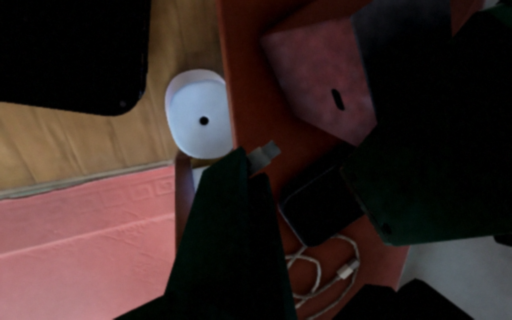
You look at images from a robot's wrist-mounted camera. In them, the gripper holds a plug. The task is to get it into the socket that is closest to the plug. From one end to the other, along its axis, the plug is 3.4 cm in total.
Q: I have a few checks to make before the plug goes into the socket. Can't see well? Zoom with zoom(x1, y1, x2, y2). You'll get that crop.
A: zoom(220, 40, 360, 180)
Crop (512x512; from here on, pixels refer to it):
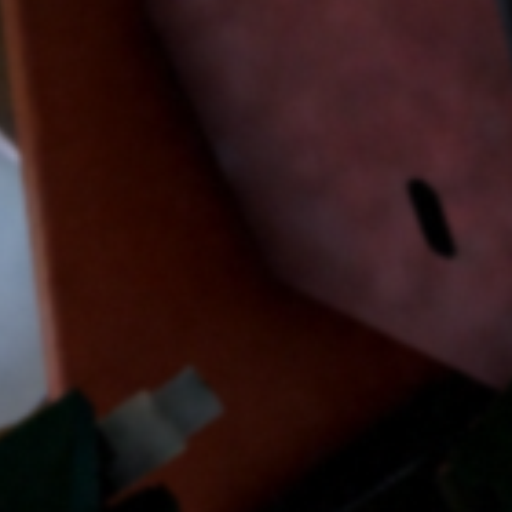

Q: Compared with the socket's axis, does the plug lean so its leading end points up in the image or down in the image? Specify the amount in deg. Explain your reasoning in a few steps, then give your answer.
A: Leading end at (208, 388)
10 mm back along its center line: (147, 430)
If it were straight, that would be at (146, 431)
The difference has a component of 0.8 px down in the image
At about 7.52 px/mm, that's 0.8 / 7.52 = 0.1 mm
Its rear end leans asin(0.1 / 10) = 1° that way, so its leading end points up in the image
=> up, 1 deg

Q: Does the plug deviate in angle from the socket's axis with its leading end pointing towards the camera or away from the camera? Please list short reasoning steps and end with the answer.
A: If it were straight, the plug would be seen about 82° from end-on
It's seen about 95° from end-on
Its rear end leans 95 - 82 = 13° away from the camera, so its leading end points towards the camera
=> towards

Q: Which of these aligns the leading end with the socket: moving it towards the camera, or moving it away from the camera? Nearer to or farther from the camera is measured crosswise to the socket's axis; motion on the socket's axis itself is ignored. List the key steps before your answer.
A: Leading end at (208, 388), socket at (431, 219)
Gap along the axis ≈ 35.3 mm
Pushed straight in, it lands at (425, 239)
Its miss has a component of 16.2 px away from the camera
Scale that way ≈ 3.59 px/mm
Offset = 16.2 / 3.59 = 4.5 mm
=> towards

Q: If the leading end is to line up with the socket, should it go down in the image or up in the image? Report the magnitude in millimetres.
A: up, 1.7 mm

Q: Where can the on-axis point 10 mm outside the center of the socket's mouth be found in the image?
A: (368, 262)

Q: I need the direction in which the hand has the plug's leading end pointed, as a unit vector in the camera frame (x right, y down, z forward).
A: [0.80, -0.56, -0.19]

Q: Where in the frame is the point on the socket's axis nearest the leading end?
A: (205, 374)
